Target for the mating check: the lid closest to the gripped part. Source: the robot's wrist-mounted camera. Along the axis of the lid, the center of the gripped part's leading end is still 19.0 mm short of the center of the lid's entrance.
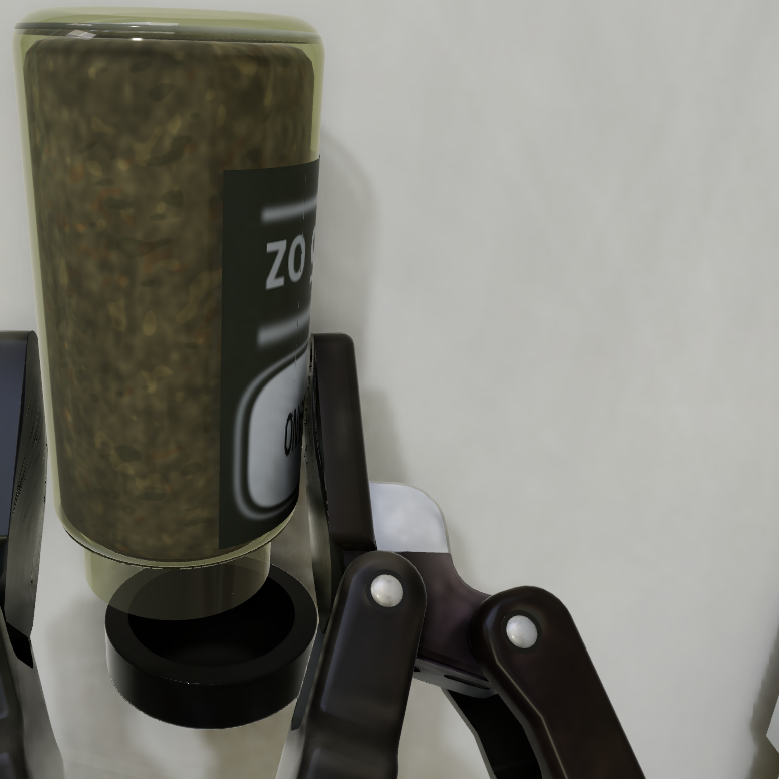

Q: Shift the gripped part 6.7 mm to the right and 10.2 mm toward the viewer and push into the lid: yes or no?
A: No. That move goes the wrong way. Move the gripped part 6.7 mm to the right and 10.2 mm away from the viewer. Then slide it straight in.

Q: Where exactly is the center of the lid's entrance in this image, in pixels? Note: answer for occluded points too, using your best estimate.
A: [212, 610]

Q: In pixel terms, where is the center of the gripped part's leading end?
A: [178, 561]

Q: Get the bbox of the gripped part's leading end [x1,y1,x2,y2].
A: [85, 513, 269, 620]

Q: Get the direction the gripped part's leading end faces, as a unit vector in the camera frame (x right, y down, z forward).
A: [-0.03, 0.90, 0.43]

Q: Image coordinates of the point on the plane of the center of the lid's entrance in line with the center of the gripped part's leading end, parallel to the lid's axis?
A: [179, 642]
